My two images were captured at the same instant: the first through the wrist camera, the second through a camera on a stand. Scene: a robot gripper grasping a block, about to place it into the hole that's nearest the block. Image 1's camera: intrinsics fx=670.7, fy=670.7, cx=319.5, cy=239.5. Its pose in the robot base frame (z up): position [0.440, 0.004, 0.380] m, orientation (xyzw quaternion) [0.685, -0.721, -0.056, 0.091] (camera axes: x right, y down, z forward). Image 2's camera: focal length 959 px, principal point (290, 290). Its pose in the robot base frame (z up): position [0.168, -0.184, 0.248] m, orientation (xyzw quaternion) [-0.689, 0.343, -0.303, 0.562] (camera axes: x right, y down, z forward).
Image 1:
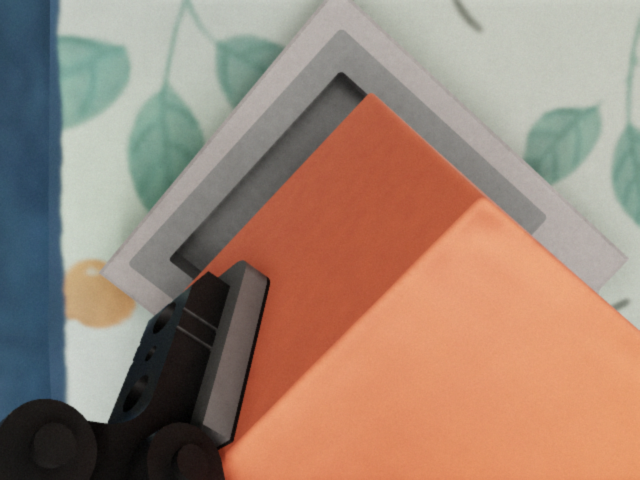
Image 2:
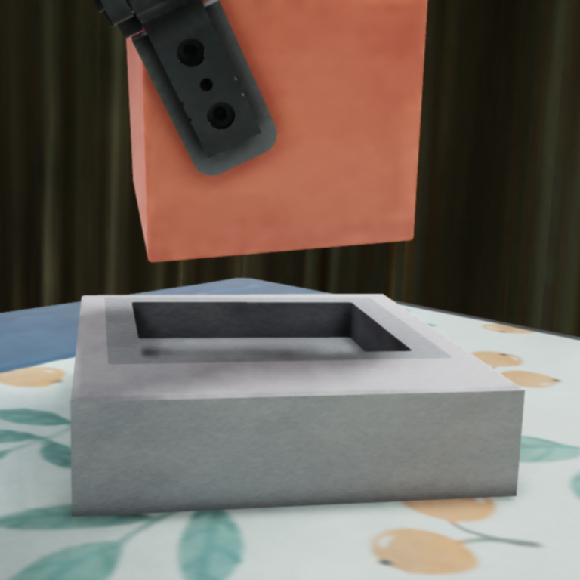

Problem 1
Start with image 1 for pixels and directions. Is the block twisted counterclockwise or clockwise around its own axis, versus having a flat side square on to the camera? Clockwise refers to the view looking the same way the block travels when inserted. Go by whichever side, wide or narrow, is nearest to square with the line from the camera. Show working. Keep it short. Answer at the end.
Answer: Across its leading end, its midline runs from (268, 379) to (461, 173)
Square to the camera, that would run from (231, 343) to (491, 218)
So it's rolled about 24° counterclockwise
So: counterclockwise
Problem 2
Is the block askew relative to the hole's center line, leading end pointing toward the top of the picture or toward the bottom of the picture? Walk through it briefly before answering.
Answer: Leading end at (360, 281)
50 mm back along its center line: (422, 408)
If it were straight, that would be at (392, 356)
The difference has a component of 56.6 px toward the bottom of the picture
At about 5.19 px/mm, that's 56.6 / 5.19 = 10.9 mm
Its back end leans asin(10.9 / 50) = 13° that way, so its leading end points toward the top of the picture
So: up
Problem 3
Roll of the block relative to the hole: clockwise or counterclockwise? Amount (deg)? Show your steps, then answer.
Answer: Across its leading end, its midline runs from (268, 379) to (461, 173)
Matched to the hole, that would run from (267, 379) to (462, 174)
So it's rolled about 1° counterclockwise
So: counterclockwise, 1°
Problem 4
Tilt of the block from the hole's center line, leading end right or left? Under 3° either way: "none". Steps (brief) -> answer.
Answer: Leading end at (360, 281)
50 mm back along its center line: (422, 408)
If it were straight, that would be at (392, 356)
The difference has a component of 33.0 px right
At about 5.51 px/mm, that's 33.0 / 5.51 = 6.0 mm
Its back end leans asin(6.0 / 50) = 7° that way, so its leading end points left
So: left
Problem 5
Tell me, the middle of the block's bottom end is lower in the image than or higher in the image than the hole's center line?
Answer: lower
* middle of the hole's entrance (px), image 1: (339, 240)
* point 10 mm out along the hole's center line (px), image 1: (342, 247)
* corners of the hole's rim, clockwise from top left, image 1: (334, 64), (508, 221), (345, 399), (169, 260)
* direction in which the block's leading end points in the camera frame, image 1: [-0.17, -0.41, 0.90]
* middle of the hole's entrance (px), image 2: (259, 324)
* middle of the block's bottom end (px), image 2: (262, 209)
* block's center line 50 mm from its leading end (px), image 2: (258, 37)
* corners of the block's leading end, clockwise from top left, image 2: (133, 182), (351, 167), (414, 241), (146, 264)
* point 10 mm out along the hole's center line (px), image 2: (260, 292)
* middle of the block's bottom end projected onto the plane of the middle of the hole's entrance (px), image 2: (258, 326)
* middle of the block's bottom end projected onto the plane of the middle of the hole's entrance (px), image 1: (347, 249)
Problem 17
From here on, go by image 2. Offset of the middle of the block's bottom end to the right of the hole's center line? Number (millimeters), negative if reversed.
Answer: -0.1
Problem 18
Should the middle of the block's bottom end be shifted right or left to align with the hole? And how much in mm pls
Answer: right, 0.1 mm
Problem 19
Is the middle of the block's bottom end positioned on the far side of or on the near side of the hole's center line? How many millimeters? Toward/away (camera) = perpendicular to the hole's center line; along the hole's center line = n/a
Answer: near side, 3.7 mm
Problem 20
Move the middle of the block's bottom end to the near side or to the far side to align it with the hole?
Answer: far side
